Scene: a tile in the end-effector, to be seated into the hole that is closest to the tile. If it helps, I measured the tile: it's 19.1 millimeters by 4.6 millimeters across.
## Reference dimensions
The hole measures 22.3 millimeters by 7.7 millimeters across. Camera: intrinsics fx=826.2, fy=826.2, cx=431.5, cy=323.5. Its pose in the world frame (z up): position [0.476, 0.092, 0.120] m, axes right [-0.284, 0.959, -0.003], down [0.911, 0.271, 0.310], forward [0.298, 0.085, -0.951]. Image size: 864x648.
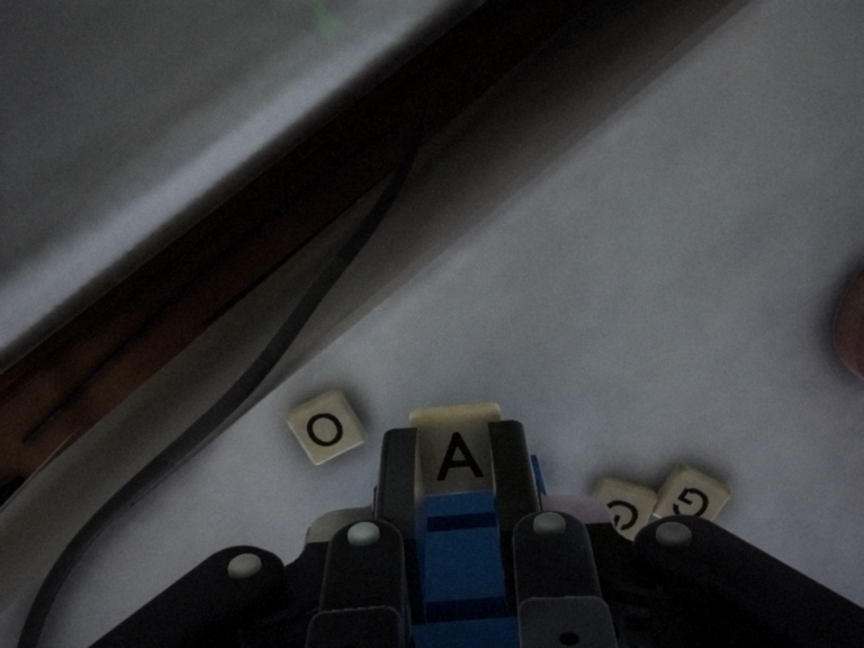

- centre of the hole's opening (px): (471, 609)
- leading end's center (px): (461, 490)
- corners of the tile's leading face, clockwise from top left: (417, 488), (504, 481), (506, 491), (417, 499)
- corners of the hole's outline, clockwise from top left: (424, 602), (517, 595), (521, 616), (424, 623)
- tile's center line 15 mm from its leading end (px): (455, 427)
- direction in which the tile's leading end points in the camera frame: [0.09, 0.95, 0.31]
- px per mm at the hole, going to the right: 4.3
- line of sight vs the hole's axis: 53 degrees
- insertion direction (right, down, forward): [0.10, 0.95, 0.31]
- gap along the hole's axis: 33.6 mm
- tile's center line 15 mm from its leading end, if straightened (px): (455, 427)
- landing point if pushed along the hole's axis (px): (473, 619)
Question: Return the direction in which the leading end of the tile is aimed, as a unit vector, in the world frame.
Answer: [0.93, 0.37, -0.01]
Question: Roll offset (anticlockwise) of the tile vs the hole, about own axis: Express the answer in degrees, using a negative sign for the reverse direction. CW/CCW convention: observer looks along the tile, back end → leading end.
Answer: 1
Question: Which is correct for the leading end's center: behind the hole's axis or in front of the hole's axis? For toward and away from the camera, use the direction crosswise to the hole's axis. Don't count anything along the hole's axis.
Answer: in front
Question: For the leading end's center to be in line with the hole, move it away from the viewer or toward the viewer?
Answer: away
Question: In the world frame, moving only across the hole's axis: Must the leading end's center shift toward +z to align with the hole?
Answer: no
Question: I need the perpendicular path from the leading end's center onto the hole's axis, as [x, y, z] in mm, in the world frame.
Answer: [0.1, -0.3, -3.9]
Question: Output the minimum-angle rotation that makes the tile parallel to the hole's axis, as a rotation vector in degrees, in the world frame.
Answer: [0, 0, 0]
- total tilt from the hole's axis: 0 degrees
